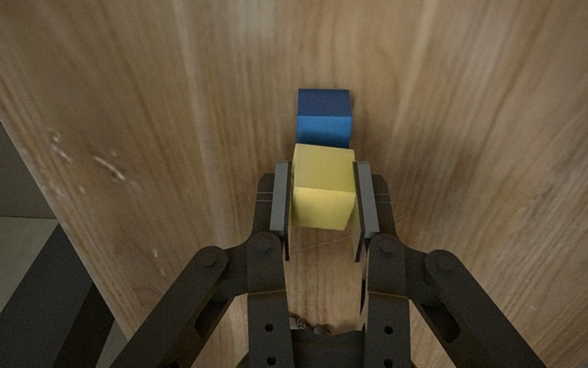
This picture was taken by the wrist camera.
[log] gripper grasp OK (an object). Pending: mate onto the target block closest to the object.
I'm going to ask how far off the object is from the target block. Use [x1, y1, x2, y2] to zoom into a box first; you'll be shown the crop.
[220, 50, 380, 210]
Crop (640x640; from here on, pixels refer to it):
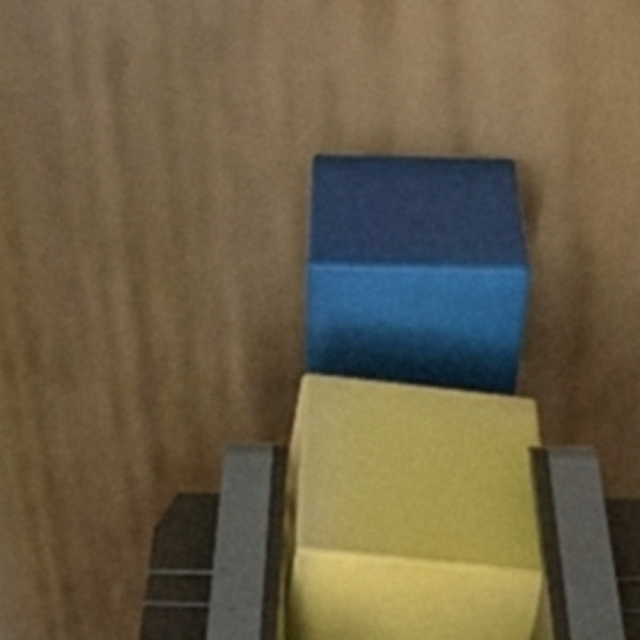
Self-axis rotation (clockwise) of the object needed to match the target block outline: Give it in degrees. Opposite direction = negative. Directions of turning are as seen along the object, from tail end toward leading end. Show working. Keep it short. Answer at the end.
Across its leading end, its midline runs from (288, 452) to (510, 476)
Matched to the target block, that would run from (287, 462) to (512, 467)
So it's rolled about 7° clockwise
Answer: -7
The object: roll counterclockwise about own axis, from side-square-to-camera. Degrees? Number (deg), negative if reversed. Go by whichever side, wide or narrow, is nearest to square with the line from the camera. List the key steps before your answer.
Across its leading end, its midline runs from (288, 452) to (510, 476)
Square to the camera, that would run from (288, 467) to (513, 462)
So it's rolled about 11° clockwise
Answer: -11
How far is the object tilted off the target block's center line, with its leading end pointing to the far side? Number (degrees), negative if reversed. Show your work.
If it were straight, the object would be seen about 40° from end-on
It's seen about 46° from end-on
Its tail end leans 46 - 40 = 6° to the far side, so its leading end points to the near side
Answer: -6
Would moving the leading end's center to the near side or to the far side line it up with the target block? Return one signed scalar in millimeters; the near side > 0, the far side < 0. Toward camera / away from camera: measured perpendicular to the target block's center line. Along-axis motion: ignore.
6.8
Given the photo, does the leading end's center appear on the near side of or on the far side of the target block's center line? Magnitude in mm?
6.8 mm to the far side
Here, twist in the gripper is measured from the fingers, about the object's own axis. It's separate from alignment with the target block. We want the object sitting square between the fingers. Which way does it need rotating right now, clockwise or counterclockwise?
It needs rotating counterclockwise, by 8°.
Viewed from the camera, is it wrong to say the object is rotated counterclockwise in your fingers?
Yes
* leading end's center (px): (400, 464)
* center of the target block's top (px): (412, 358)
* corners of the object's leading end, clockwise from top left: (303, 369), (537, 396), (486, 549), (275, 526)
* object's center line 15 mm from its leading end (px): (402, 564)
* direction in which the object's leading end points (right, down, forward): [0.03, -0.75, 0.66]
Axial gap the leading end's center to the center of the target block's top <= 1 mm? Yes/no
no
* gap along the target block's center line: 11.2 mm
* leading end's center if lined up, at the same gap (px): (414, 417)
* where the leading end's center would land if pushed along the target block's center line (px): (398, 405)
